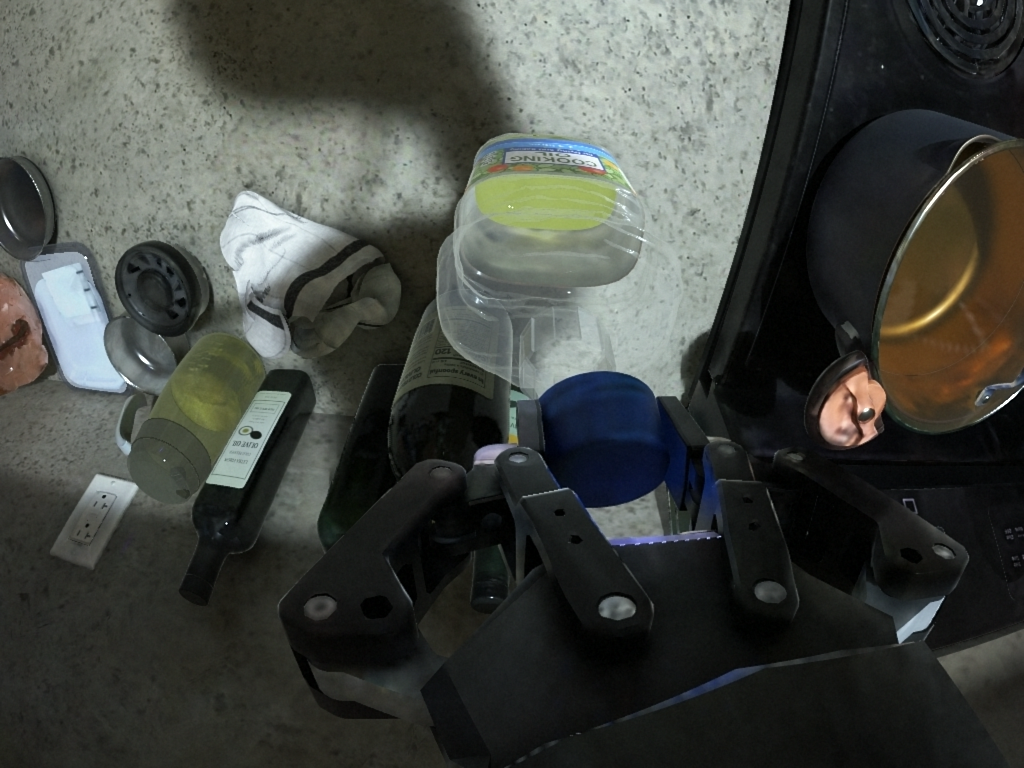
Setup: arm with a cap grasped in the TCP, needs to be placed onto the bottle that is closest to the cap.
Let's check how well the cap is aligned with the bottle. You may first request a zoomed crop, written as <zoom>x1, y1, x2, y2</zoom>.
<zoom>450, 280, 730, 560</zoom>
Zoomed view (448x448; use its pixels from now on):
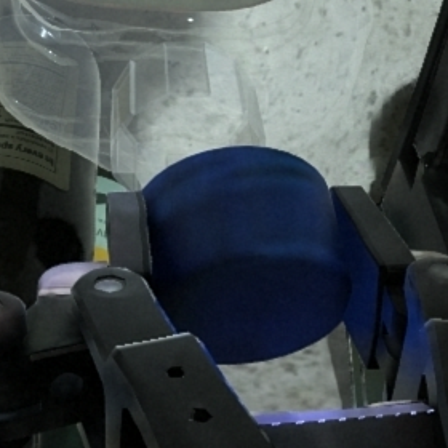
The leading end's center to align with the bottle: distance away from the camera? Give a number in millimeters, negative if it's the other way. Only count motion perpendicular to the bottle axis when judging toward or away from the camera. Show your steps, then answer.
Leading end at (231, 209), bottle at (188, 157)
Gap along the axis ≈ 19.9 mm
Pushed straight on, it lands at (223, 152)
Its miss has a component of 1.0 px towards the camera
Scale that way ≈ 3.45 px/mm
Offset = 1.0 / 3.45 = 0.3 mm
Answer: 0.3
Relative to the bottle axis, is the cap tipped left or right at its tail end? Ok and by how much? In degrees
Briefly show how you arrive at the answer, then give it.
Leading end at (231, 209)
20 mm back along its center line: (242, 290)
If it were straight, that would be at (240, 278)
The difference has a component of 1.9 px right
At about 5.14 px/mm, that's 1.9 / 5.14 = 0.4 mm
Its tail end leans asin(0.4 / 20) = 1° that way, so its leading end points left
Answer: 1° right
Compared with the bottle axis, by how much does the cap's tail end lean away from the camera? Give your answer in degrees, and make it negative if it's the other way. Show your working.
If it were straight, the cap would be seen about 42° from end-on
It's seen about 53° from end-on
Its tail end leans 53 - 42 = 11° away from the camera, so its leading end points towards the camera
Answer: 11
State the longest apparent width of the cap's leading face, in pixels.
198
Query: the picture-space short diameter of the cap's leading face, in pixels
120
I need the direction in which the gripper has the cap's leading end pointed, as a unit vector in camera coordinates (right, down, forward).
[-0.02, -0.76, 0.65]
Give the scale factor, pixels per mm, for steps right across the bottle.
4.4
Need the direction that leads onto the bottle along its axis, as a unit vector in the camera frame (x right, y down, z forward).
[0.03, -0.62, 0.78]
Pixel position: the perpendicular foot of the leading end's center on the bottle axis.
(193, 214)
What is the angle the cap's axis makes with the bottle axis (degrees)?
11
